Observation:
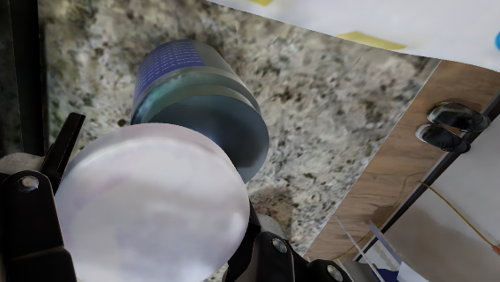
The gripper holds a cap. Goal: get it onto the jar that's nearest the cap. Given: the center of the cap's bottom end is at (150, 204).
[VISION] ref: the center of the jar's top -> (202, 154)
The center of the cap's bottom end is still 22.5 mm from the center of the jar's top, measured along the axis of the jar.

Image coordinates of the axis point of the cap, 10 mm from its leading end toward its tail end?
(152, 225)

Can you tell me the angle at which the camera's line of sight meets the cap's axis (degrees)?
39.7 deg

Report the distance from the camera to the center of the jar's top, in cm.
11.7 cm

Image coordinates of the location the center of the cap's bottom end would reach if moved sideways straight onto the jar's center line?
(213, 194)

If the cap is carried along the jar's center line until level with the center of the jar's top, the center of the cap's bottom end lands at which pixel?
(150, 163)

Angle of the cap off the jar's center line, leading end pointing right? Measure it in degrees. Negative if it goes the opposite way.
-4.6

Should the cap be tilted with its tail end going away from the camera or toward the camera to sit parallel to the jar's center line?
away

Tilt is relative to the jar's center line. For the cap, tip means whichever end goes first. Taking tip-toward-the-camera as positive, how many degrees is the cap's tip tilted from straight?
-8.9 degrees

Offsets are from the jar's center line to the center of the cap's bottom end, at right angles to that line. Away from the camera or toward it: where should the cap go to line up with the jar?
Toward it

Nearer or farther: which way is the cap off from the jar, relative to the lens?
Farther
